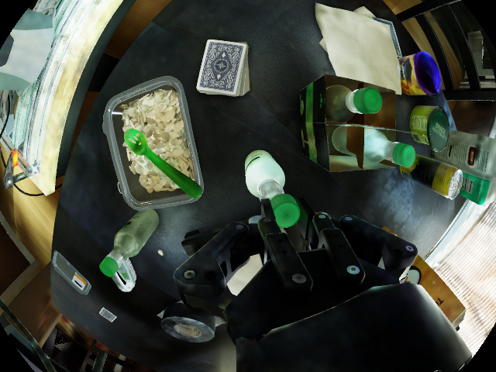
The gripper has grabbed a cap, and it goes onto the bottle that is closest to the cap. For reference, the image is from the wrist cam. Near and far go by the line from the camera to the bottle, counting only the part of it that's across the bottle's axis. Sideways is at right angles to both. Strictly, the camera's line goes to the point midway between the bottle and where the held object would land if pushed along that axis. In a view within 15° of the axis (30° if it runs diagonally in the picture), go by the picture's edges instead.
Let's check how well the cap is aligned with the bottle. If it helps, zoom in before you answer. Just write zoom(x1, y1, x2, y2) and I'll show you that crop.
zoom(230, 170, 330, 270)
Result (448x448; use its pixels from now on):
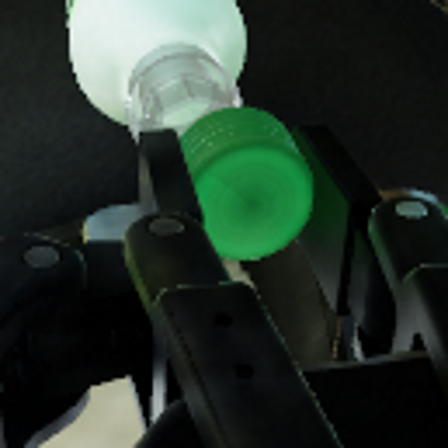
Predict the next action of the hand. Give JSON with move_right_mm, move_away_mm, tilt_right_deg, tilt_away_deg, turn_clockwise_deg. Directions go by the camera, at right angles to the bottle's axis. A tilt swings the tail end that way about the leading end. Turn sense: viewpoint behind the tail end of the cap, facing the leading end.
{"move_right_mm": -4.9, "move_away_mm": -5.1, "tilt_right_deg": 0, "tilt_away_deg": -1, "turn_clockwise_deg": 0}
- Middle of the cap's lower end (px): [231, 162]
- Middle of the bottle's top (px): [196, 142]
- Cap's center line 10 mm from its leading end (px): [241, 185]
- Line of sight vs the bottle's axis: 25°
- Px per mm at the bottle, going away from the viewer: 4.5
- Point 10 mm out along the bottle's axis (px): [204, 163]
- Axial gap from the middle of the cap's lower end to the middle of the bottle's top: 4.1 mm
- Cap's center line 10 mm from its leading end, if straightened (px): [241, 184]
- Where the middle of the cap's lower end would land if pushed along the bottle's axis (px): [227, 154]
